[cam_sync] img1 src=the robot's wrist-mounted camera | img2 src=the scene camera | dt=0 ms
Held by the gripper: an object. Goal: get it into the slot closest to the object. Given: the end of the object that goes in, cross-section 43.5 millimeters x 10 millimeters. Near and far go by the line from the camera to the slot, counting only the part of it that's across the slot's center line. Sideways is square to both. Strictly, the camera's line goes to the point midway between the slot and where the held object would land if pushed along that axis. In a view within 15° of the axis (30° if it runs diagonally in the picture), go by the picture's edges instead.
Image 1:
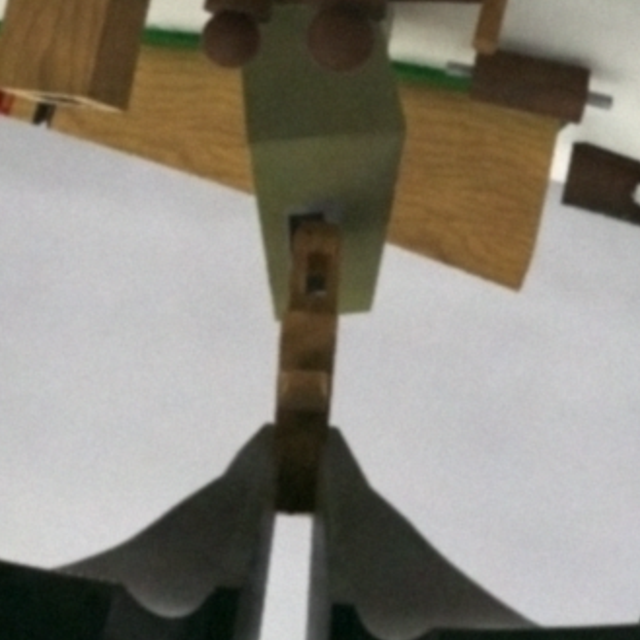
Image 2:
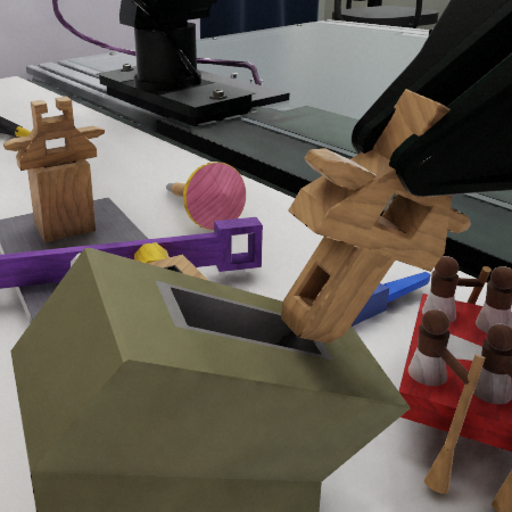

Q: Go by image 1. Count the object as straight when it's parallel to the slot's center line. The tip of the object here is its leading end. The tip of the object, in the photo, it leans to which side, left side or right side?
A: right
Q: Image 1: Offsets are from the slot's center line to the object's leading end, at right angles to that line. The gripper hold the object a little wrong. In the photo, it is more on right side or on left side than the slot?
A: Right side
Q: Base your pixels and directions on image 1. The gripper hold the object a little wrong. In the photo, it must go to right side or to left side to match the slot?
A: Left side
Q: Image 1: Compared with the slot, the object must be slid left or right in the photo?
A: Left
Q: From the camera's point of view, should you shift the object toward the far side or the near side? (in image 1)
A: The far side
